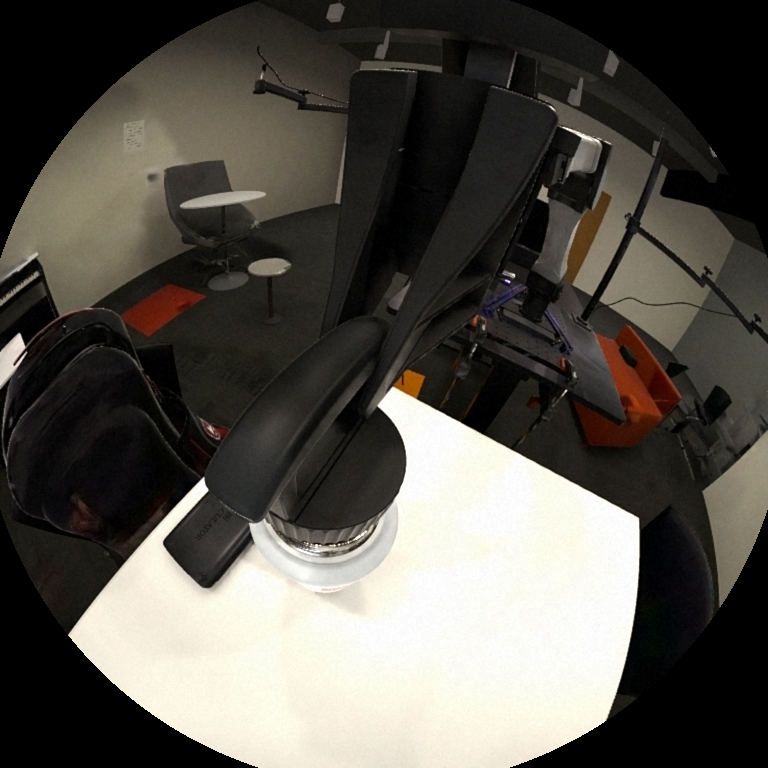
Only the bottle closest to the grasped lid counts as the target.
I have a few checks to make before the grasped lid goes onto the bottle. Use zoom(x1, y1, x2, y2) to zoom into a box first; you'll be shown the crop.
zoom(180, 260, 540, 620)
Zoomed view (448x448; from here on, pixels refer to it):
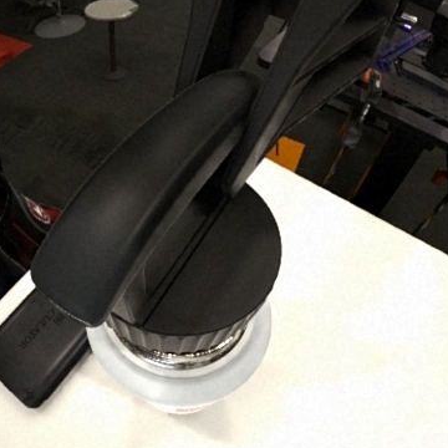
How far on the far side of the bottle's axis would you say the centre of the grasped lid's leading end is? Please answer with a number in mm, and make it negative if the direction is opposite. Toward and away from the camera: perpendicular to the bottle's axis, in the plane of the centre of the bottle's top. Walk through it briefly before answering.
Bottom at [174, 262], bottle at [178, 285]
Gap along the axis ≈ 10.7 mm
Pushed straight on, it lands at [174, 274]
Its miss has a component of 10.3 px to the far side
Scale that way ≈ 2.35 px/mm
Offset = 10.3 / 2.35 = 4.4 mm
=> 4.4
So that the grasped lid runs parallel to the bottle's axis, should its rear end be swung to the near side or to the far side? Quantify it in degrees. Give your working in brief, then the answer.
Bottom at [174, 262]
50 mm back along its center line: [185, 166]
If it were straight, that would be at [176, 173]
The difference has a component of 8.7 px to the far side
At about 3.04 px/mm, that's 8.7 / 3.04 = 2.9 mm
Its rear end leans asin(2.9 / 50) = 3° that way, so its bottom points to the near side
=> 3° to the near side
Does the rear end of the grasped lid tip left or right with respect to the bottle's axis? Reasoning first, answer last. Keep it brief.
Bottom at [174, 262]
50 mm back along its center line: [185, 166]
If it were straight, that would be at [176, 173]
The difference has a component of 8.2 px right
At about 3.99 px/mm, that's 8.2 / 3.99 = 2.1 mm
Its rear end leans asin(2.1 / 50) = 2° that way, so its bottom points left
=> Right
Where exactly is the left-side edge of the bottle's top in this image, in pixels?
[103, 280]
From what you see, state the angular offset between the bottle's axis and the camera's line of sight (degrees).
22
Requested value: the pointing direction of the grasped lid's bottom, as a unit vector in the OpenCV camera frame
[-0.23, 0.72, 0.65]
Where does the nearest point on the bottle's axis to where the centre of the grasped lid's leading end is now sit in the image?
[179, 274]
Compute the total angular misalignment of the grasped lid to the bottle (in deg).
4
